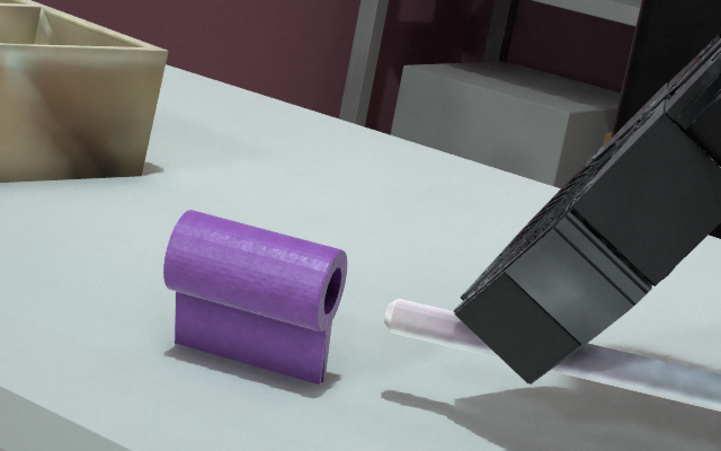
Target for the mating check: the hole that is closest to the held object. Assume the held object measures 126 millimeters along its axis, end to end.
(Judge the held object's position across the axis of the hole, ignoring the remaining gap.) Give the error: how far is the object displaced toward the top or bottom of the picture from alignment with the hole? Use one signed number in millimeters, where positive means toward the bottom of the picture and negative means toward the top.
+1.9 mm
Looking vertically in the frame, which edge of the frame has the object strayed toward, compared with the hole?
The bottom edge
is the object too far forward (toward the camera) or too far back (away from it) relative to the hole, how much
too far back, 8.7 mm
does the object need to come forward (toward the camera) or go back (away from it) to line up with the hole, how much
forward, 8.7 mm
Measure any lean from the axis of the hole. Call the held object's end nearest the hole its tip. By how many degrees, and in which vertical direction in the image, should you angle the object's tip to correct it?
2° up
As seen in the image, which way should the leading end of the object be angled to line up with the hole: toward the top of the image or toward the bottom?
top
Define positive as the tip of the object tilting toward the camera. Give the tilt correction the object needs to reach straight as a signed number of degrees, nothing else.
-5
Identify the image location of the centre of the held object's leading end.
[386, 313]
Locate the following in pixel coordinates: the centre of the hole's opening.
[332, 291]
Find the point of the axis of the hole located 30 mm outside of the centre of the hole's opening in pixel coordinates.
[446, 322]
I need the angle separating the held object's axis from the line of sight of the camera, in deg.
83 degrees
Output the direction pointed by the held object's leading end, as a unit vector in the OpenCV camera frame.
[-0.96, -0.22, 0.16]
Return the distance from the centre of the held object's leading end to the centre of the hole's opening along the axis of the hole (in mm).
12.9 mm
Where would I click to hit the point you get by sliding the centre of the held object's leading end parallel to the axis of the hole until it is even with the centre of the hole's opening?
[339, 300]
